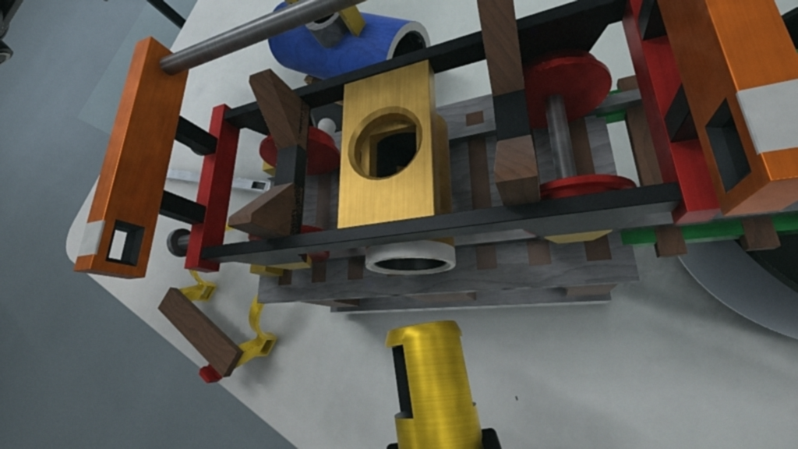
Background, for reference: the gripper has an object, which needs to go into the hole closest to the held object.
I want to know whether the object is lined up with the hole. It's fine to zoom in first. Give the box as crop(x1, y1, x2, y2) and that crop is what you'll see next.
crop(240, 149, 540, 449)
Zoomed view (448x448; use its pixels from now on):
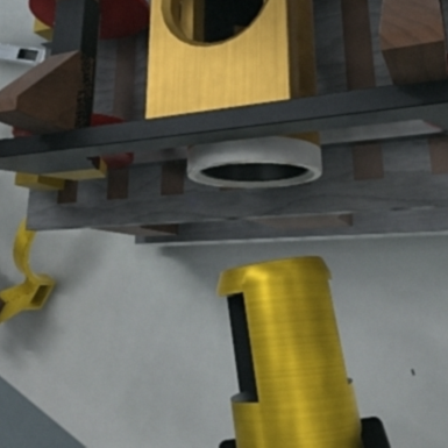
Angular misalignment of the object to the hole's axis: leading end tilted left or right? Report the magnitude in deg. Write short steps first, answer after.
Leading end at [271, 264]
30 mm back along its center line: [290, 382]
If it were straight, that would be at [274, 382]
The difference has a component of 15.3 px right
At about 3.81 px/mm, that's 15.3 / 3.81 = 4.0 mm
Its rear end leans asin(4.0 / 30) = 8° that way, so its leading end points left
=> Left, 8°
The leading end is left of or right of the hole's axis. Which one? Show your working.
Leading end at [271, 264], hole at [254, 174]
Gap along the axis ≈ 26.6 mm
Pushed straight in, it lands at [268, 171]
Its miss has a component of 14.1 px right
Scale that way ≈ 3.33 px/mm
Offset = 14.1 / 3.33 = 4.2 mm
=> Right
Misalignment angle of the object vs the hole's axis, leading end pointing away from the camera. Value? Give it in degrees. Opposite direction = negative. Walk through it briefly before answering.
Leading end at [271, 264]
30 mm back along its center line: [290, 382]
If it were straight, that would be at [274, 382]
The difference has a component of 1.0 px toward the camera
At about 0.7 px/mm, that's 1.0 / 0.7 = 1.4 mm
Its rear end leans asin(1.4 / 30) = 3° that way, so its leading end points away from the camera
=> +3
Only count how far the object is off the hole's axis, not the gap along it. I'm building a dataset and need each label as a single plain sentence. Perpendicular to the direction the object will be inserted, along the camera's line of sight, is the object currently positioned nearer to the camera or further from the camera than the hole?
It is positioned nearer to the camera.
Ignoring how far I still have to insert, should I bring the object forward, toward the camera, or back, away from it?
I should bring it back.
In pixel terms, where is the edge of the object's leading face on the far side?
[270, 268]
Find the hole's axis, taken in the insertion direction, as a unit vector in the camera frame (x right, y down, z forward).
[-0.01, -0.95, 0.30]
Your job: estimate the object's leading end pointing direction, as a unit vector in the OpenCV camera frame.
[-0.15, -0.93, 0.34]
